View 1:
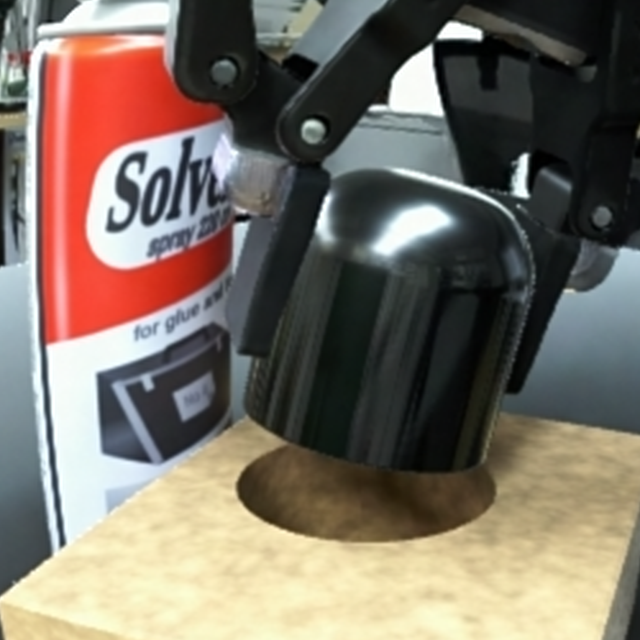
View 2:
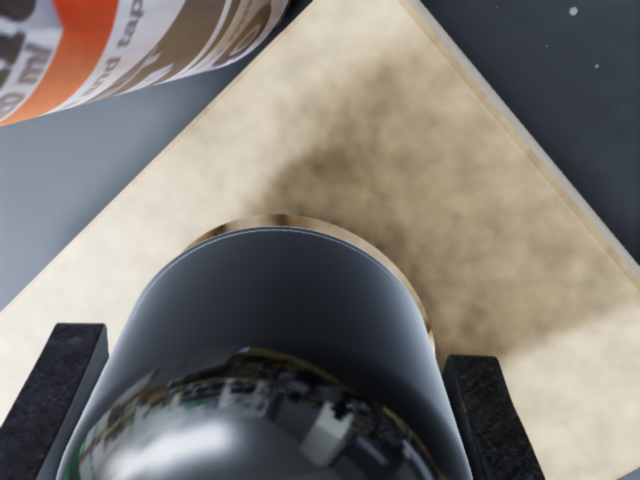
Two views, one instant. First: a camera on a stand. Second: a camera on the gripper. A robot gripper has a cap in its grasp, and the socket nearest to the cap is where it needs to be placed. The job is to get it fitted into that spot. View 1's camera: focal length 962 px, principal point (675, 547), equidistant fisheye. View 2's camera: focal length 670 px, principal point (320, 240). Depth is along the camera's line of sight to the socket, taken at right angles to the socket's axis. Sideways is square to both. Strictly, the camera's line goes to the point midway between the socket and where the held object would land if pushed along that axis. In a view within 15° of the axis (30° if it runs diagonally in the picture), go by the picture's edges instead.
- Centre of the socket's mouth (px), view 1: (366, 482)
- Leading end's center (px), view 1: (365, 425)
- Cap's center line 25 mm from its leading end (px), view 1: (394, 309)
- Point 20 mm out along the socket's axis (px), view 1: (369, 391)
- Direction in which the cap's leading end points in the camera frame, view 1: [-0.32, 0.90, 0.30]
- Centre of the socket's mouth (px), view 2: (287, 353)
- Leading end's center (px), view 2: (276, 370)
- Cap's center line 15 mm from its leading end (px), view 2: (273, 423)
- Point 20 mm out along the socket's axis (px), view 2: (259, 412)
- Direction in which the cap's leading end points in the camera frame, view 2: [-0.02, -0.36, 0.93]
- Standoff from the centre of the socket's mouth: 11.5 mm
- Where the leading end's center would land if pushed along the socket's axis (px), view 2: (291, 339)
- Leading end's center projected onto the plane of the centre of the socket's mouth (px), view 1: (363, 476)

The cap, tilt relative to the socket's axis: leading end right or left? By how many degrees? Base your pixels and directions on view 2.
12 degrees left

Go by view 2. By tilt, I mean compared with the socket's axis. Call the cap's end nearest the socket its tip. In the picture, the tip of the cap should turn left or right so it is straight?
right

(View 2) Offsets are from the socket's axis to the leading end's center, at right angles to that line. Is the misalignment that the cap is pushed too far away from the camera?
No

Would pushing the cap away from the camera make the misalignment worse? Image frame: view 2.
No
